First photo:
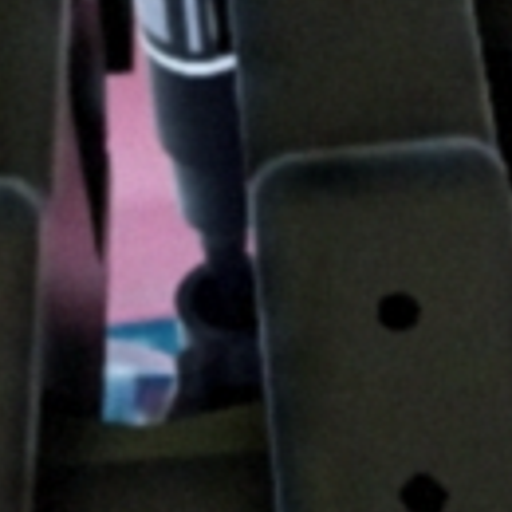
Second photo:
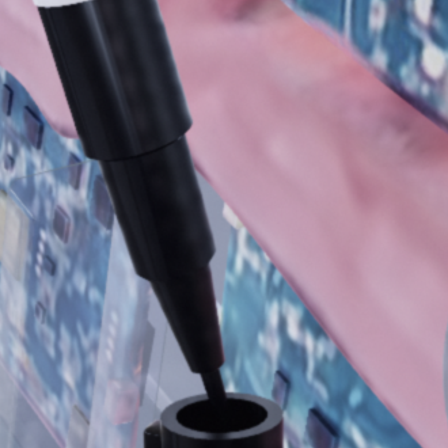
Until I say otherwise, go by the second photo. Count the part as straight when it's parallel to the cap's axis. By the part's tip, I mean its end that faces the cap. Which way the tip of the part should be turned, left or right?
It should be turned to the left.

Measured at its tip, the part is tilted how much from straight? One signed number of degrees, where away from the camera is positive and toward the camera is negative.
+4°

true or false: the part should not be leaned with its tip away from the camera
true

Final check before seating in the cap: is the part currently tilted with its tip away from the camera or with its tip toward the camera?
It is tilted with its tip 4° away from the camera.
